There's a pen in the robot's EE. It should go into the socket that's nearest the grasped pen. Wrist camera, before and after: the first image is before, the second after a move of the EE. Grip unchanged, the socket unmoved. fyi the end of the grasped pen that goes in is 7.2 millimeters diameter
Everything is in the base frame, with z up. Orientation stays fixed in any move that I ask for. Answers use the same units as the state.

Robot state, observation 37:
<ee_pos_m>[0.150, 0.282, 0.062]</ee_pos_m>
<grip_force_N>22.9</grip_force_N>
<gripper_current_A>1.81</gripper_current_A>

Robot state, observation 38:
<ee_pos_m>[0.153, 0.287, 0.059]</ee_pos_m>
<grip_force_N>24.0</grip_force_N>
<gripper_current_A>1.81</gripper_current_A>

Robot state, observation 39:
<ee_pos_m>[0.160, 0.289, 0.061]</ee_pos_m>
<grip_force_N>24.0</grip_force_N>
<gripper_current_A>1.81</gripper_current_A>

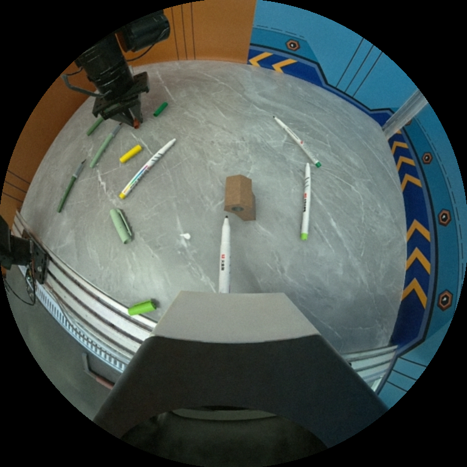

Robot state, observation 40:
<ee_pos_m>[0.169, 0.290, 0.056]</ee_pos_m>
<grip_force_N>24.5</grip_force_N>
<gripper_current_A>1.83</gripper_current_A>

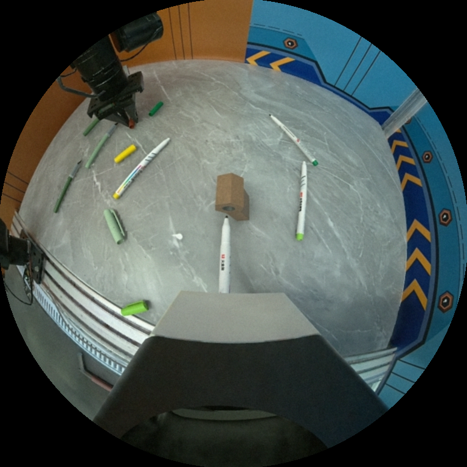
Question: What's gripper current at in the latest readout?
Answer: 1.83 A

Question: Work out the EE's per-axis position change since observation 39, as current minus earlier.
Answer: [0.009, 0.001, -0.005]

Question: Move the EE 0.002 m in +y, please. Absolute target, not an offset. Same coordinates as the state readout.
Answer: [0.169, 0.292, 0.056]
